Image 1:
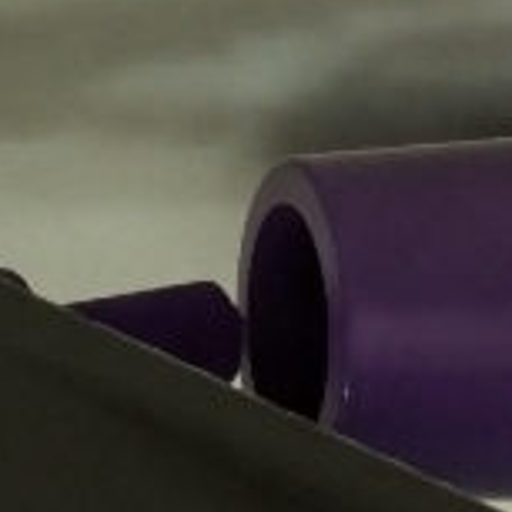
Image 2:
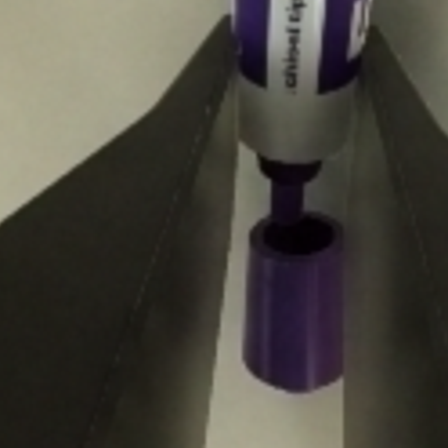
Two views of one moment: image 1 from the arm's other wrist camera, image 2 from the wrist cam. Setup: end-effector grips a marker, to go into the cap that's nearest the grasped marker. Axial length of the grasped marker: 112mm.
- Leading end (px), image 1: (250, 327)
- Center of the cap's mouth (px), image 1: (285, 327)
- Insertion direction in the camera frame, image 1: [0.95, -0.02, 0.32]
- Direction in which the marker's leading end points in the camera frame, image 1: [0.84, -0.14, 0.52]
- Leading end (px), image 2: (285, 223)
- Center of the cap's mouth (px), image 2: (298, 234)
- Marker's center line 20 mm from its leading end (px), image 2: (292, 119)
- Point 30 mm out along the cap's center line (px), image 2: (299, 42)
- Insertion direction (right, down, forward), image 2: [-0.01, 0.87, 0.50]
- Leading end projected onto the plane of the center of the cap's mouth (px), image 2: (285, 226)
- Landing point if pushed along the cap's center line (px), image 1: (263, 326)
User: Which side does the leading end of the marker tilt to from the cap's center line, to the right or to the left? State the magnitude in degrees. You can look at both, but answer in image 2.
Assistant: 3 degrees left
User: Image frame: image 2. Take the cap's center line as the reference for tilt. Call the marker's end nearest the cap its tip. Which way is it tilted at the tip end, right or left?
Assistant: left
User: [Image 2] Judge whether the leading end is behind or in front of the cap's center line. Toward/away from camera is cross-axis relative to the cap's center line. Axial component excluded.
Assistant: Behind
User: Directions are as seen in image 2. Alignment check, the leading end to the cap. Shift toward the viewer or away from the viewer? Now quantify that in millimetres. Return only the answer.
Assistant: 2 mm toward
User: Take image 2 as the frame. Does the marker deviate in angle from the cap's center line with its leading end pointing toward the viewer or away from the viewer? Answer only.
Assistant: Away
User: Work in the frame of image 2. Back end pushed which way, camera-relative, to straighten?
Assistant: Away from the camera.
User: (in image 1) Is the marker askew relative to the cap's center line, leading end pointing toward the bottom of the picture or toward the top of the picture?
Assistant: Up
